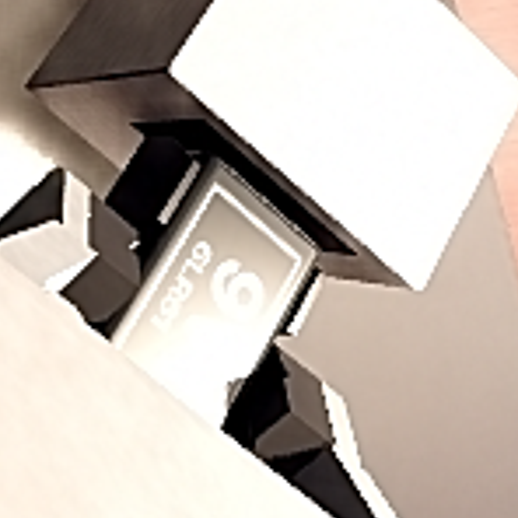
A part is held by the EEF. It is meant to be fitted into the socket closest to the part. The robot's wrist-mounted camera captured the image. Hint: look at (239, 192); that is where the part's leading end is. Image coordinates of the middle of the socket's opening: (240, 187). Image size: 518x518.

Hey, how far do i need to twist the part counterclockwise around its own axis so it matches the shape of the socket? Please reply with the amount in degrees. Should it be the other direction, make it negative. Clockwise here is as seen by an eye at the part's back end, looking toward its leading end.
2
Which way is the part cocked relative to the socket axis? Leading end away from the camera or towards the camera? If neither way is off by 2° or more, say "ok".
ok
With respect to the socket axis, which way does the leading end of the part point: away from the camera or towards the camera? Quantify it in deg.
Away, 1°
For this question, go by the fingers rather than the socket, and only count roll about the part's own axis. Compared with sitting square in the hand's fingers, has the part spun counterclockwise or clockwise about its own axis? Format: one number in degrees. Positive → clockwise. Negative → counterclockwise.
2
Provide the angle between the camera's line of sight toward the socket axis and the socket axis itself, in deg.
73°
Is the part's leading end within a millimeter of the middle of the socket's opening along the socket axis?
Yes
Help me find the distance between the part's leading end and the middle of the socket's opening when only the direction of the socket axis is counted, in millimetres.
0.6 mm
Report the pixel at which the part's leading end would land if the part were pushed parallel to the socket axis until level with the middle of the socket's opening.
(241, 189)
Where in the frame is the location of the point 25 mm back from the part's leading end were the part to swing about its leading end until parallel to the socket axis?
(153, 333)
